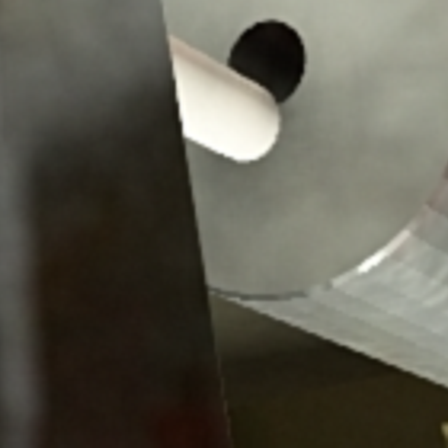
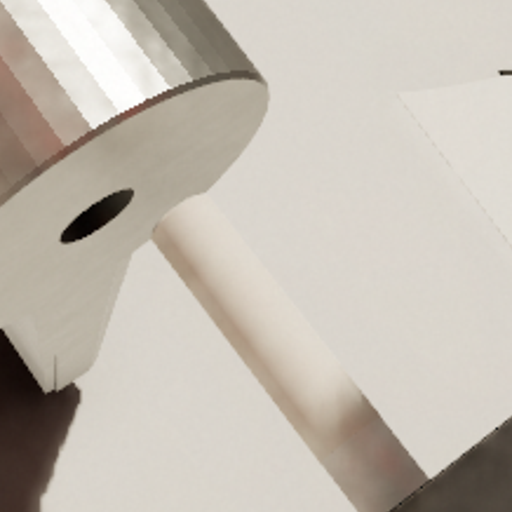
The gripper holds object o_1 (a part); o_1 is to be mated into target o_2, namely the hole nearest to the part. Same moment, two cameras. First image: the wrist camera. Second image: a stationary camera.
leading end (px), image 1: (248, 123)
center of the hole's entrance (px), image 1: (265, 63)
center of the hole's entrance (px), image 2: (97, 216)
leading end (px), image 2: (177, 215)
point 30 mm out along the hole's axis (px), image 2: (277, 472)
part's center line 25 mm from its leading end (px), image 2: (342, 429)
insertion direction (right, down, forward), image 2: [-0.57, -0.78, 0.24]
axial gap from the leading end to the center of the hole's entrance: 5.7 mm
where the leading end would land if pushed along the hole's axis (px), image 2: (143, 168)
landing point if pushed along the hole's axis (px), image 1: (279, 141)

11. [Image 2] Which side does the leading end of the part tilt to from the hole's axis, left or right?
left

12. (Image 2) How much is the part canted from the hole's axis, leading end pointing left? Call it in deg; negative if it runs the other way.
2

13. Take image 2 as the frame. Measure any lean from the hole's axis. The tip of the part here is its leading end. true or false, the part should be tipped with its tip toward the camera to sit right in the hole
true

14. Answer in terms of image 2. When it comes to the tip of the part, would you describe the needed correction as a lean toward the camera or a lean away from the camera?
Toward

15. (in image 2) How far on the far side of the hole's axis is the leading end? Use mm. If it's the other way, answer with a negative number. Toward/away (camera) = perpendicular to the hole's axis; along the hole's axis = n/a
-4.3

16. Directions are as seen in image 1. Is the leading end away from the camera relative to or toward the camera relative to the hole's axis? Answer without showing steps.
toward

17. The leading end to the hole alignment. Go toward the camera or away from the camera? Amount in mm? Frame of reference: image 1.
away, 5.3 mm
